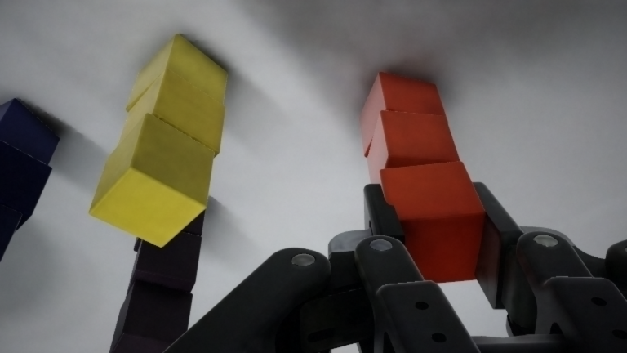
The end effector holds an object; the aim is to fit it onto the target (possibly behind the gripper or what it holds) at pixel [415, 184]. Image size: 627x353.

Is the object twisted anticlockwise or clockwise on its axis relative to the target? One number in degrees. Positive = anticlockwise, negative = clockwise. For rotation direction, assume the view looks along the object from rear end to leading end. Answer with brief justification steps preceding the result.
Across its leading end, its midline runs from (380, 201) to (460, 193)
Matched to the target, that would run from (380, 193) to (459, 201)
So it's rolled about 13° anticlockwise
So: 13

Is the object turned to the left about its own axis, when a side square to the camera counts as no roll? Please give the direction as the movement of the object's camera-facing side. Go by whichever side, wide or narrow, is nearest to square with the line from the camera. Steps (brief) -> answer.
Across its leading end, its midline runs from (380, 201) to (460, 193)
Square to the camera, that would run from (381, 208) to (460, 186)
So it's rolled about 14° to the right
So: no

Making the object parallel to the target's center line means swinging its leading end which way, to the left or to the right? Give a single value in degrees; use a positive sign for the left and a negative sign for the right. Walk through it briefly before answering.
Leading end at (420, 197)
20 mm back along its center line: (433, 239)
If it were straight, that would be at (432, 247)
The difference has a component of 2.9 px to the right
At about 3.52 px/mm, that's 2.9 / 3.52 = 0.8 mm
Its rear end leans asin(0.8 / 20) = 2° that way, so its leading end points to the left
So: -2

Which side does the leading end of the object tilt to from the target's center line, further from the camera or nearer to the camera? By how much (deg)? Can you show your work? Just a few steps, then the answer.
If it were straight, the object would be seen about 48° from end-on
It's seen about 38° from end-on
Its rear end leans 48 - 38 = 10° nearer to the camera, so its leading end points further from the camera
So: further, 10°

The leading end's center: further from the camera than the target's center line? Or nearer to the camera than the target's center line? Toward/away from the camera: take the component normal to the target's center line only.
nearer

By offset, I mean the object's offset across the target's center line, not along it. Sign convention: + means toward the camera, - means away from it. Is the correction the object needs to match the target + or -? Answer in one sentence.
The correction is -.

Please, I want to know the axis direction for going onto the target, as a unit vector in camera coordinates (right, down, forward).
[-0.03, -0.70, 0.71]

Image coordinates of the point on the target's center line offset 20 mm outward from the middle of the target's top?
(425, 227)

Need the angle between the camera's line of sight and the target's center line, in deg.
47°

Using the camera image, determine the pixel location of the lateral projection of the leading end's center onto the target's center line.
(424, 223)

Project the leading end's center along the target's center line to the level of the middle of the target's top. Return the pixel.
(411, 158)
